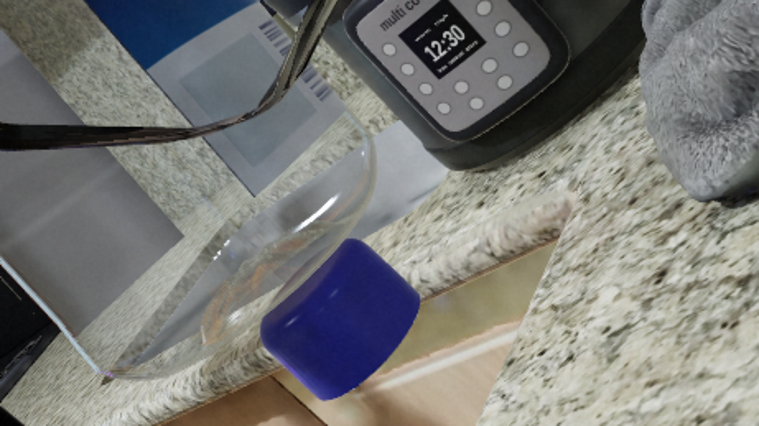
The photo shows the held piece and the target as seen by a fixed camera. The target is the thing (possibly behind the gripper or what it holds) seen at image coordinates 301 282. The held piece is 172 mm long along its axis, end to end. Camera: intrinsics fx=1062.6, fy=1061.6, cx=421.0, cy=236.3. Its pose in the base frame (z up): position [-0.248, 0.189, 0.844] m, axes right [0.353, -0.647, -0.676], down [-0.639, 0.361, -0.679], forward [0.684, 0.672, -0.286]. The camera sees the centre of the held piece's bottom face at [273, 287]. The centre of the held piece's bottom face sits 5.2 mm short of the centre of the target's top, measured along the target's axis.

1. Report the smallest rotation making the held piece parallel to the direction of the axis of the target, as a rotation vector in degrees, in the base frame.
[1, -8, 0]
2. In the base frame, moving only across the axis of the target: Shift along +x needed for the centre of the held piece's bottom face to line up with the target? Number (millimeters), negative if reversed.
8.0
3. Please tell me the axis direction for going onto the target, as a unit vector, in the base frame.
[0.00, 0.00, -1.00]
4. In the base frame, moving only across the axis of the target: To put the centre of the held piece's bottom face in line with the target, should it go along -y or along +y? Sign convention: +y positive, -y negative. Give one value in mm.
2.5
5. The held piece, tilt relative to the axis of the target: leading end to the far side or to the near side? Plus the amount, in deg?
6° to the near side
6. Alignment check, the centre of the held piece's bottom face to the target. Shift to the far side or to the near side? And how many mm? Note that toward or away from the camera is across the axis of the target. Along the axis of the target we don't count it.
6.9 mm to the far side
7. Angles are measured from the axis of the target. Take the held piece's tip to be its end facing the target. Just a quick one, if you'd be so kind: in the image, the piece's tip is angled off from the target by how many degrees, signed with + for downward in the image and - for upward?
+6°
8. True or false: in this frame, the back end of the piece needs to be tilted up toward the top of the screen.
False
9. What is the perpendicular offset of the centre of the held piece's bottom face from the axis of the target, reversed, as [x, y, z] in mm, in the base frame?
[8.0, 2.5, 0.0]
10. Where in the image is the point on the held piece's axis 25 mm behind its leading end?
[190, 193]
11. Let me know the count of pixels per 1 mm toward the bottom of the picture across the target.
4.8
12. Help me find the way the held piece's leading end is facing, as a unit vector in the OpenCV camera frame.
[0.63, 0.76, 0.18]
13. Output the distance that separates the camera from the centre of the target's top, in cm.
22.5 cm
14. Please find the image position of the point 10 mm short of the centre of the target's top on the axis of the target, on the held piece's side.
[267, 250]
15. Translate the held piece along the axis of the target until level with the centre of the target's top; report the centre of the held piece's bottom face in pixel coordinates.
[291, 304]
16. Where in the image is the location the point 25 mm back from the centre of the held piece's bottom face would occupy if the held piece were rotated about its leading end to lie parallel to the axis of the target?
[182, 202]
